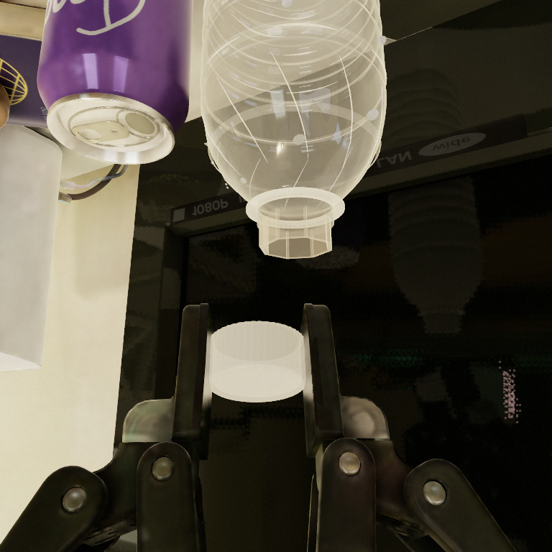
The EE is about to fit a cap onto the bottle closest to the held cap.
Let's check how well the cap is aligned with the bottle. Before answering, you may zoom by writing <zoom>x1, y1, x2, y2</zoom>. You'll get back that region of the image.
<zoom>120, 180, 350, 410</zoom>
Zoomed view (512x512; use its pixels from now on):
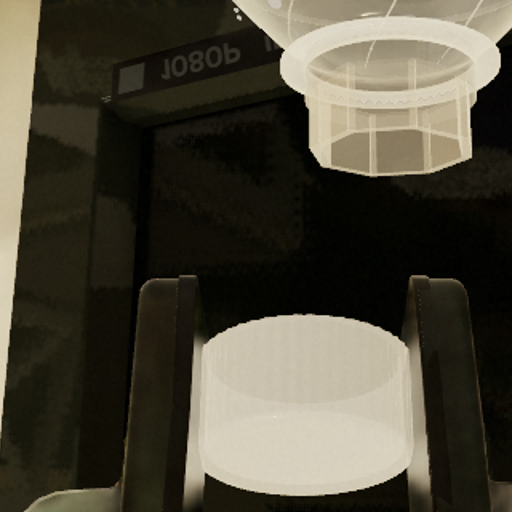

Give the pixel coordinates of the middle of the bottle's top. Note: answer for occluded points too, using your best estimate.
(392, 152)

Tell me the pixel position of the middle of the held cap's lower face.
(305, 365)

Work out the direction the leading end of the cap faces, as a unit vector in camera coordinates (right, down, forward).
[-0.02, -0.83, 0.56]

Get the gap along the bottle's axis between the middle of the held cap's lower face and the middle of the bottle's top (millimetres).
30 mm

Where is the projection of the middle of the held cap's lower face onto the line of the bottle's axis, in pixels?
(397, 364)

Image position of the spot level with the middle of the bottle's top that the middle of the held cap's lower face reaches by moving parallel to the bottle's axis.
(304, 152)

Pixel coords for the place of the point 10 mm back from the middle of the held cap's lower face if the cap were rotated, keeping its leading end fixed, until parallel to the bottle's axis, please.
(305, 440)

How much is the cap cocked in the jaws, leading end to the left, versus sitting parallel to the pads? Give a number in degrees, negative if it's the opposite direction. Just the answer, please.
0

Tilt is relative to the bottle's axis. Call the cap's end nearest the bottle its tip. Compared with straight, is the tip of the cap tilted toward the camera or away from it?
The tip is tilted 20° away from the camera.

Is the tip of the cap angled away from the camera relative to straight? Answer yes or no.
yes

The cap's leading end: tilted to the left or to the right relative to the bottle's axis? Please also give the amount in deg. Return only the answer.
Left, 1°

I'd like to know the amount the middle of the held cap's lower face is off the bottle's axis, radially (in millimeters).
13 mm
